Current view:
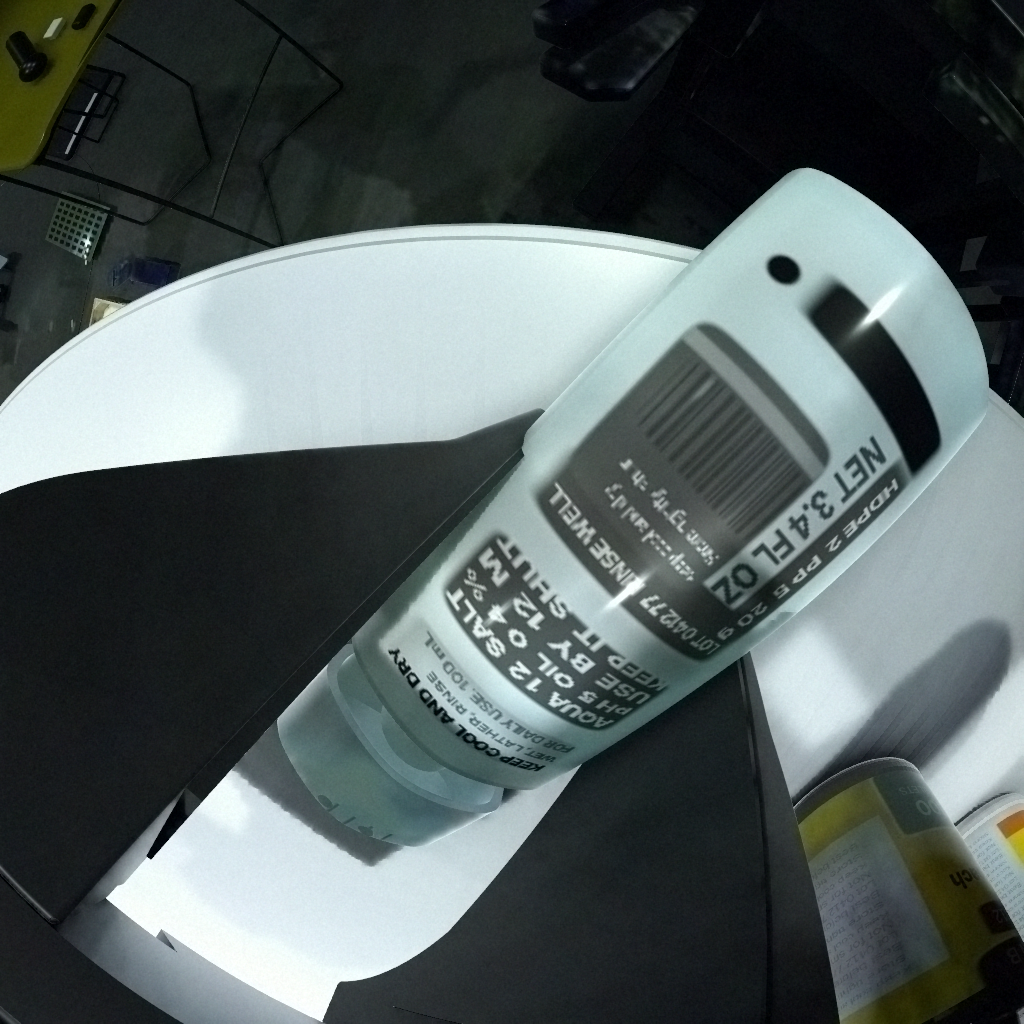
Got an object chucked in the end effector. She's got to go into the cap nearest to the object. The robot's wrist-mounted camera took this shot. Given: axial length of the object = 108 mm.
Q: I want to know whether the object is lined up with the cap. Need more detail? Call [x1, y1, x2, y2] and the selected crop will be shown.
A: [260, 510, 770, 1020]
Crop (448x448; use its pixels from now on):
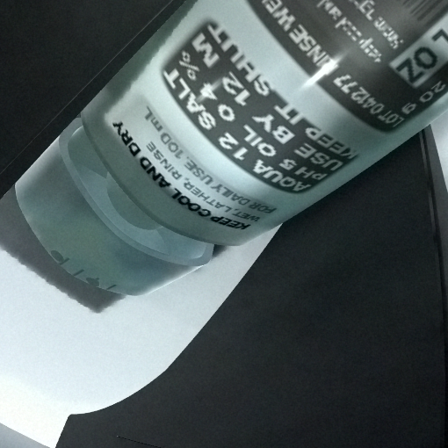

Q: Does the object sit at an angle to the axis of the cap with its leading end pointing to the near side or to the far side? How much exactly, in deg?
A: Far side, 6.2°

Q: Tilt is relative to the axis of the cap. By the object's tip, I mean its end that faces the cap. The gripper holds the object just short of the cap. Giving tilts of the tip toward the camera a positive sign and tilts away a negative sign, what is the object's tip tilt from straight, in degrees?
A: -6.2°

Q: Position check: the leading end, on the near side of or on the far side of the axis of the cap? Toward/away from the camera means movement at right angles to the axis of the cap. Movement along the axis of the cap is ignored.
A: Near side

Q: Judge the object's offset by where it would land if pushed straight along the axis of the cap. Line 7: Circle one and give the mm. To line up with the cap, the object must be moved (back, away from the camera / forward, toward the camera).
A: Back, away from the camera, 2.4 mm

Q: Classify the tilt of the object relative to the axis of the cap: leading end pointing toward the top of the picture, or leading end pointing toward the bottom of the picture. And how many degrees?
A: Up, 0.1°
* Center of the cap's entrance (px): [141, 194]
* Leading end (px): [140, 192]
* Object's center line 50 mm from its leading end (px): [313, 54]
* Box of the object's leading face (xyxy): [105, 157, 173, 230]
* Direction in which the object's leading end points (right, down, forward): [-0.65, 0.66, 0.37]
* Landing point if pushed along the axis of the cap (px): [134, 197]
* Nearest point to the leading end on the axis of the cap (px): [147, 190]
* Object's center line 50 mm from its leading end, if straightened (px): [318, 49]
